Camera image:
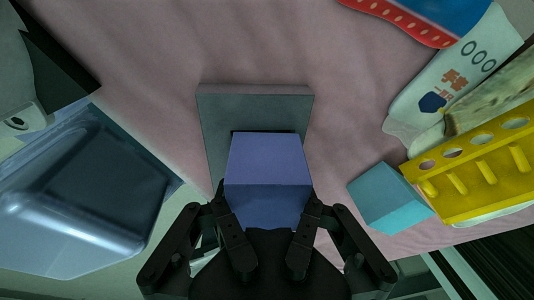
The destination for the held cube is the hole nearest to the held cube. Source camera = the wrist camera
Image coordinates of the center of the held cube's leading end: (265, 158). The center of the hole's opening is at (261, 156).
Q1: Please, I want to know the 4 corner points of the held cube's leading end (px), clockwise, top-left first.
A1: (233, 131), (299, 133), (290, 179), (236, 178)
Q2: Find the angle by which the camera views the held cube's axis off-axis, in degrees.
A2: 43 deg
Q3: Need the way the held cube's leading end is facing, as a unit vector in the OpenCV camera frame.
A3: [-0.03, -0.64, 0.76]
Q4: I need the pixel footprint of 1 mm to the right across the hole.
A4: 0.9
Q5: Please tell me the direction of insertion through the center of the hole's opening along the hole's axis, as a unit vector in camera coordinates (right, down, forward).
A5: [-0.11, -0.64, 0.76]
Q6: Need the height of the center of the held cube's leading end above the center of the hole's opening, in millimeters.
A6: 3.5 mm
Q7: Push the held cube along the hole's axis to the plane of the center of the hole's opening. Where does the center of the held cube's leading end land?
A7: (264, 156)
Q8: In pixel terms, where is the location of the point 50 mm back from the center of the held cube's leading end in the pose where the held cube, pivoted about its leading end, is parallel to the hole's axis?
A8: (270, 194)
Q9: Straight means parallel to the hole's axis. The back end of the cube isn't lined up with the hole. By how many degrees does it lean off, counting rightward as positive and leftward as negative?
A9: -5°
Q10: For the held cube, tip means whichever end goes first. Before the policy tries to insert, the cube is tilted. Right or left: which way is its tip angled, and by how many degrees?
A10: Right, 5 degrees
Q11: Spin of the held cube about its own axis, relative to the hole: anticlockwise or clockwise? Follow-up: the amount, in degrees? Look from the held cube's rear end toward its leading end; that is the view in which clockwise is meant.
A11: anticlockwise, 1 deg
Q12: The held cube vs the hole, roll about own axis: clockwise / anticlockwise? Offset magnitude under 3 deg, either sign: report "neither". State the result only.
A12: neither
